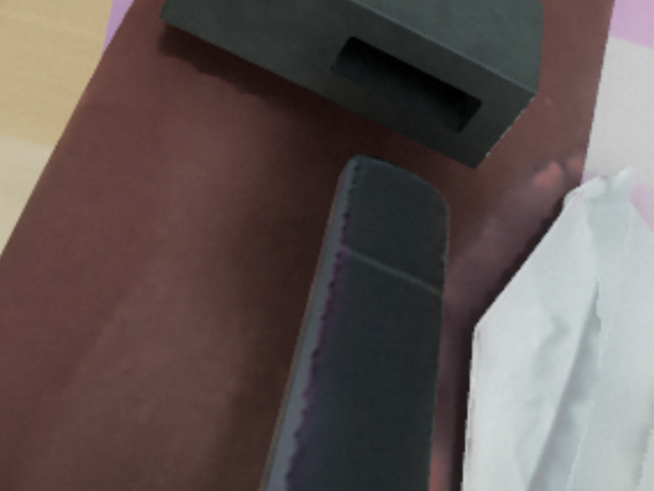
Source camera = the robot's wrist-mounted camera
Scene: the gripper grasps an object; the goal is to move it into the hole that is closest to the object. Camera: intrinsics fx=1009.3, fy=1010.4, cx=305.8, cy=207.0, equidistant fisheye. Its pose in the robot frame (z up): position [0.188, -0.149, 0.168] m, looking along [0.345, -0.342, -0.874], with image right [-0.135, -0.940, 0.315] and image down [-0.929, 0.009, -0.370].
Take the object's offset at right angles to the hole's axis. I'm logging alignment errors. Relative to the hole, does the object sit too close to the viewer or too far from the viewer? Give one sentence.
It sits too far from the viewer.

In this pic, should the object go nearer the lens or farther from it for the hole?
Nearer

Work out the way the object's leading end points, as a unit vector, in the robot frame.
[0.74, -0.44, -0.51]

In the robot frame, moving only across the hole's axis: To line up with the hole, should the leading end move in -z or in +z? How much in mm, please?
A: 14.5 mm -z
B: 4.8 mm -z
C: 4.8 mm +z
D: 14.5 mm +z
D

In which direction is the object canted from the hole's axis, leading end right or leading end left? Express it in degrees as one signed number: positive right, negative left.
-2

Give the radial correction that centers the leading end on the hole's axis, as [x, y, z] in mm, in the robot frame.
[6.7, 4.4, 14.5]

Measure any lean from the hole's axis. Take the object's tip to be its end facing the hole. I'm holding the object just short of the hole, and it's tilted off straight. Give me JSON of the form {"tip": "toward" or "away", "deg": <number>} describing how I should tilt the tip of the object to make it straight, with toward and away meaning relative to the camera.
{"tip": "toward", "deg": 15}

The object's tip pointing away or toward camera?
away

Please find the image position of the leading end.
[399, 173]

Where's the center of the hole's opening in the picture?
[406, 86]

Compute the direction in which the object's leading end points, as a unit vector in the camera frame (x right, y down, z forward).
[0.15, -0.51, 0.85]

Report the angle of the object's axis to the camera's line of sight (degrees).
29°

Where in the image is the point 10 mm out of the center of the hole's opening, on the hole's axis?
[397, 124]

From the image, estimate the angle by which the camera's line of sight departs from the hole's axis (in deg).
39°

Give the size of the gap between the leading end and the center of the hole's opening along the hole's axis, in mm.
4.0 mm

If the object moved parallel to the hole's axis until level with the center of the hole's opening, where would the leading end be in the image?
[402, 158]

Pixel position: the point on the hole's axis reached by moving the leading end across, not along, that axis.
[402, 101]
